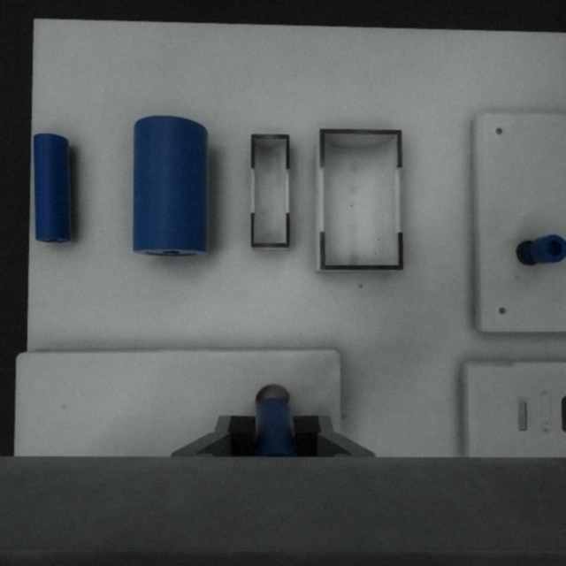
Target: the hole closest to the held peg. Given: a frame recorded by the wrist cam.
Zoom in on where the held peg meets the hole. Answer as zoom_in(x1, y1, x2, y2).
zoom_in(200, 350, 320, 470)
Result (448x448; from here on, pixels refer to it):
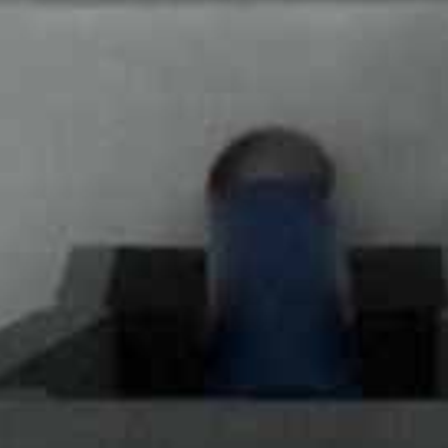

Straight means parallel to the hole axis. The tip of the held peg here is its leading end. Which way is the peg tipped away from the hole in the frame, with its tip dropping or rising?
rising

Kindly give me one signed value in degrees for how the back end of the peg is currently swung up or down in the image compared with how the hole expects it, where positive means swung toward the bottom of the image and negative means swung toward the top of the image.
+9°

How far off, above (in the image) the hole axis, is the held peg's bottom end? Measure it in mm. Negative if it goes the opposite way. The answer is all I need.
-4.9
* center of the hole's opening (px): [273, 196]
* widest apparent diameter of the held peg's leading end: 130 px
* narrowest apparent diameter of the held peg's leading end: 124 px
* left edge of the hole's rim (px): [206, 196]
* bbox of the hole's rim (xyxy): [207, 128, 340, 264]
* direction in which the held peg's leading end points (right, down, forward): [-0.04, -0.12, 0.99]

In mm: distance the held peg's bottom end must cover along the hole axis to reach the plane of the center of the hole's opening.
Can't tell exactly when looking along the axis: probably 0 to 20 mm. A side view would help.
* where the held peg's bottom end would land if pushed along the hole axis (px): [272, 235]
